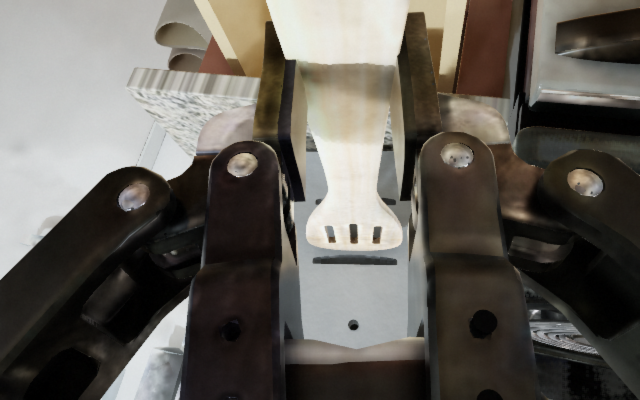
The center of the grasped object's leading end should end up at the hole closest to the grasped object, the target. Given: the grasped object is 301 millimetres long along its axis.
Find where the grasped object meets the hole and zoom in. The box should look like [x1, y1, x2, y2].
[230, 60, 520, 350]
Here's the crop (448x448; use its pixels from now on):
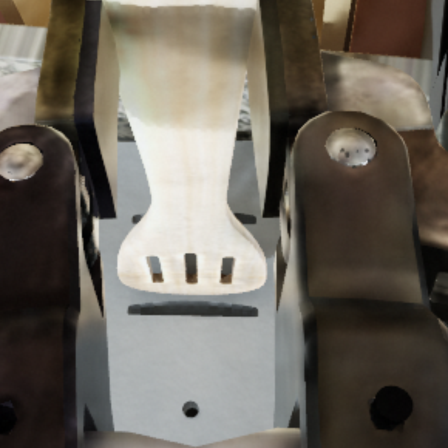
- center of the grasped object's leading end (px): [192, 290]
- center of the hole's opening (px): [192, 308]
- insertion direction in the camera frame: [0.10, 0.37, 0.92]
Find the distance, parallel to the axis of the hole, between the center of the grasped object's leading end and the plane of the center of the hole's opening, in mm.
Hard to tell when looking along the axis: about 0 to 22 mm. A look from the side would settle it.
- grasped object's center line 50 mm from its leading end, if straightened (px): [188, 254]
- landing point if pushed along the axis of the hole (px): [192, 291]
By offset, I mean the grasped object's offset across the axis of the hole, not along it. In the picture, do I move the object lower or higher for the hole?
Move it lower in the picture.
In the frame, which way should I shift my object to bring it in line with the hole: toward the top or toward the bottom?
bottom
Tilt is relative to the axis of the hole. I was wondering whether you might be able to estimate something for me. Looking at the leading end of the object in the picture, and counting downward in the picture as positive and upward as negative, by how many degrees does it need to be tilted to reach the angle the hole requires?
+5°
